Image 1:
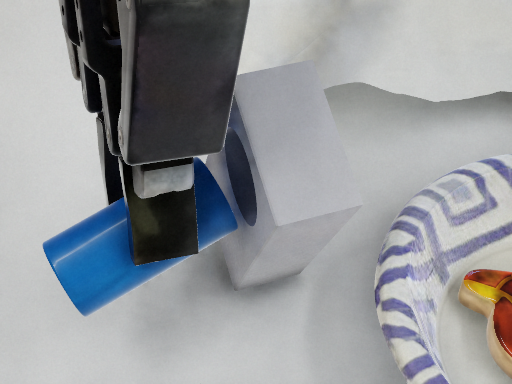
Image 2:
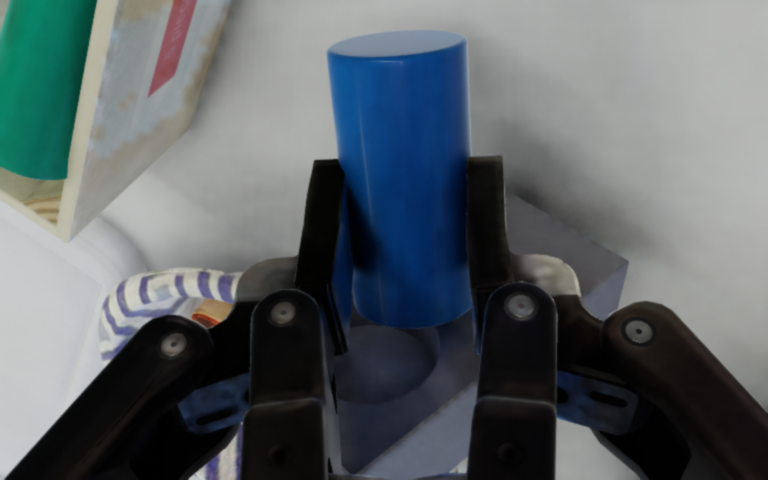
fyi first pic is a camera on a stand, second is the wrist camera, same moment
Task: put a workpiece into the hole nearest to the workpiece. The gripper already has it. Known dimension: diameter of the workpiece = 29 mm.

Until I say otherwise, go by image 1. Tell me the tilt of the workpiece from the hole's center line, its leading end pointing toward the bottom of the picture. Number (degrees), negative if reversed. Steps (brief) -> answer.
Leading end at x=217, y=192
50 mm back along its center line: x=89, y=265
If it were straight, that would be at x=73, y=226
The difference has a component of 41.7 px toward the bottom of the picture
At about 2.98 px/mm, that's 41.7 / 2.98 = 14.0 mm
Its tail end leans asin(14.0 / 50) = 16° that way, so its leading end points toward the top of the picture
=> -16

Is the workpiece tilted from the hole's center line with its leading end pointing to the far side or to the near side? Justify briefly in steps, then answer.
If it were straight, the workpiece would be seen about 79° from end-on
It's seen about 83° from end-on
Its tail end leans 83 - 79 = 4° to the far side, so its leading end points to the near side
=> Near side

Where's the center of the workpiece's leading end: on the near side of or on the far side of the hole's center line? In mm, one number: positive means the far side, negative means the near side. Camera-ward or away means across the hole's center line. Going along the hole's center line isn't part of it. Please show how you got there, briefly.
Image 1: leading end at x=217, y=192, hole at x=240, y=177
Image 2: leading end at x=415, y=298, hole at x=367, y=344
Let g be the gap along the axis, d the offset away from image 1's camera, and s the offset downward in image 1
s ≈ 3.3 mm
In image 1 it looks 8.9 mm out along the axis: 0.98 g + 0.22 d = 8.9
In image 2 it looks 11.8 mm across the axis (right is positive): 0.92 d - 0.38 s = 11.8
Solving: g = 5.9 mm, d = 14.2 mm
=> 14.2
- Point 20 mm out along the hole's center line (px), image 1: x=182, y=190
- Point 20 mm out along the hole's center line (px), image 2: x=364, y=282
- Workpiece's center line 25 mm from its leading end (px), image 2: x=407, y=200
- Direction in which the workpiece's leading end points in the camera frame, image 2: [0.08, 0.91, 0.41]
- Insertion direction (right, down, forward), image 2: [0.02, 0.76, 0.65]
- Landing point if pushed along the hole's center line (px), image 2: x=414, y=315
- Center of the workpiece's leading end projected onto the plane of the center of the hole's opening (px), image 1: x=233, y=188

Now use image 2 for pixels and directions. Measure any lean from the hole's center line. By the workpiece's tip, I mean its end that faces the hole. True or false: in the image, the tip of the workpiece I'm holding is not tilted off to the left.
True

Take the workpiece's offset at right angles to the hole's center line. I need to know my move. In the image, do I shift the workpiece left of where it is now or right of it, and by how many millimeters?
Left of it, 11.4 mm

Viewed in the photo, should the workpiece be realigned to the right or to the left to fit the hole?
Left
